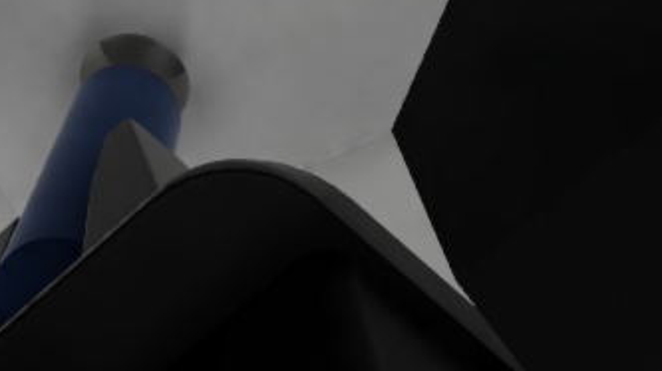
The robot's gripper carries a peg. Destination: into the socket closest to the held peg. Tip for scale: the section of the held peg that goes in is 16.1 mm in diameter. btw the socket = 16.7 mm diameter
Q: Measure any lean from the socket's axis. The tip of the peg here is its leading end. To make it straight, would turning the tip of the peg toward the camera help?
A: Yes
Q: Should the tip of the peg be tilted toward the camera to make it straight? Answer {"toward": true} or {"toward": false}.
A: {"toward": true}
